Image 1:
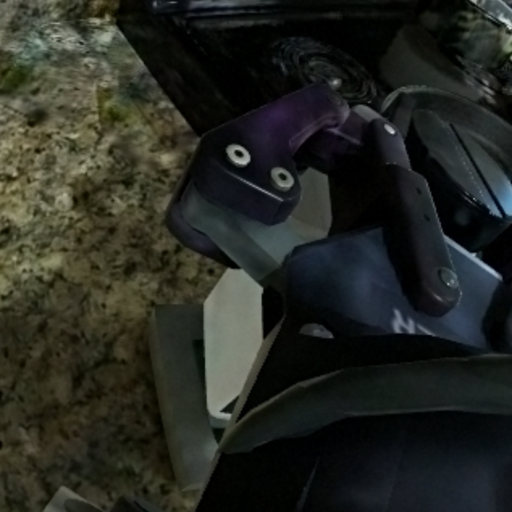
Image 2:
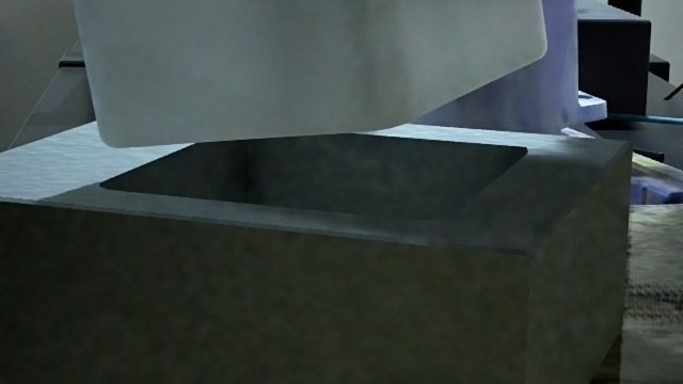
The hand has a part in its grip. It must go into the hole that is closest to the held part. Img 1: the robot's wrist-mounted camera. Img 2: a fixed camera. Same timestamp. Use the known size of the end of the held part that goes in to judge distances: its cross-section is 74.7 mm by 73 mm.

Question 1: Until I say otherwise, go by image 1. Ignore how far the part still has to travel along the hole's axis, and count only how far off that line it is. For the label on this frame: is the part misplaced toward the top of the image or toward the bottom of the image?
Top

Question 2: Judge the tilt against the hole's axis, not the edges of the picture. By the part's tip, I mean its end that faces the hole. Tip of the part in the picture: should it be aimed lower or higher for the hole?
higher

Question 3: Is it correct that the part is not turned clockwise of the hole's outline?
No

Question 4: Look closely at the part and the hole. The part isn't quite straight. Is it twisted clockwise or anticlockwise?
clockwise

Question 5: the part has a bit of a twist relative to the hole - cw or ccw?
cw

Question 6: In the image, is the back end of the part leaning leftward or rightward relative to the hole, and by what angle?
Rightward, 8.2°

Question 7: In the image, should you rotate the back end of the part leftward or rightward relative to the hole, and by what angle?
Leftward, 8.2°

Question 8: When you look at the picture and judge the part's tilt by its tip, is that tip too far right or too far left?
The tip is too far left.

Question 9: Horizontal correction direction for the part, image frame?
right
